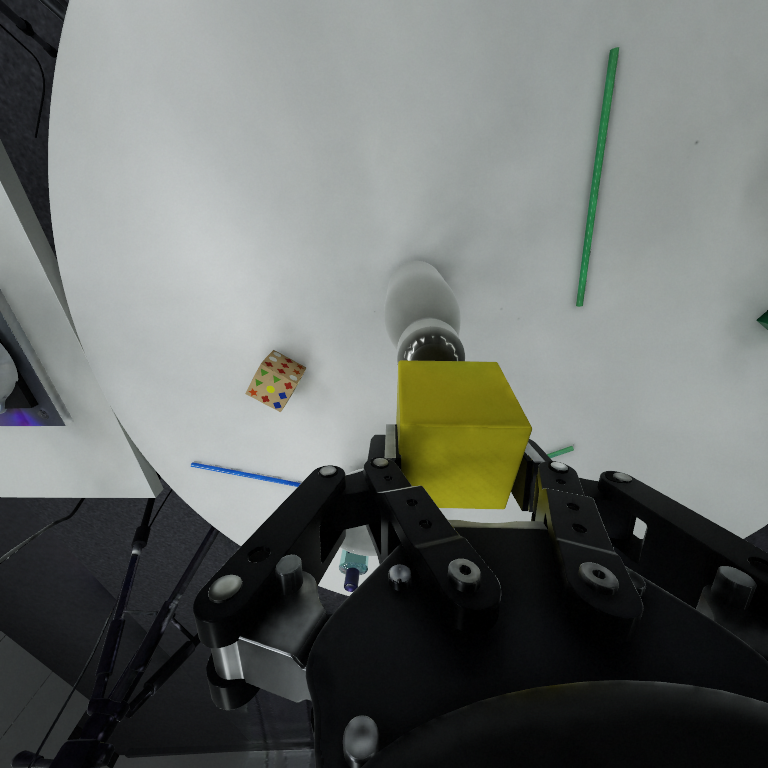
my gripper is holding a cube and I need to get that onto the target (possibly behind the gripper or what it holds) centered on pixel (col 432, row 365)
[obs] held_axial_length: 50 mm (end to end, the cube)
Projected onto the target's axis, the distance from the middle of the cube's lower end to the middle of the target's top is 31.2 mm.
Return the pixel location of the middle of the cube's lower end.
(442, 399)
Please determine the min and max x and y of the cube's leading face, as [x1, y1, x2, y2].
[395, 359, 498, 435]
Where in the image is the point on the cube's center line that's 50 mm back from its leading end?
(458, 471)
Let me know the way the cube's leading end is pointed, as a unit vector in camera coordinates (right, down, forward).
[0.02, -0.55, 0.83]
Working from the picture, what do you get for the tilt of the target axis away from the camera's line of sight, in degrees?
23.8°
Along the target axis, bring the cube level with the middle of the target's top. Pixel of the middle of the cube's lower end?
(437, 375)
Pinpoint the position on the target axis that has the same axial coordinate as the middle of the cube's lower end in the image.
(437, 388)
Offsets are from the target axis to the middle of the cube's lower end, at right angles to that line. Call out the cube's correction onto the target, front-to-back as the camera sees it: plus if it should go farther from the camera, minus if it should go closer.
-7.4 mm
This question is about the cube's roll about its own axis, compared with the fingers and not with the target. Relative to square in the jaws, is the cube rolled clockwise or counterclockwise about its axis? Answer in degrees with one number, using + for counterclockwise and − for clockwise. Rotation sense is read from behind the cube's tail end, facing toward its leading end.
-0.5
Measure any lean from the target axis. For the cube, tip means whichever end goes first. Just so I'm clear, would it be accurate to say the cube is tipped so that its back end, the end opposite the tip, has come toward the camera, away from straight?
No
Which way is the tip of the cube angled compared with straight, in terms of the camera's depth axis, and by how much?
Toward the camera, 7.1°
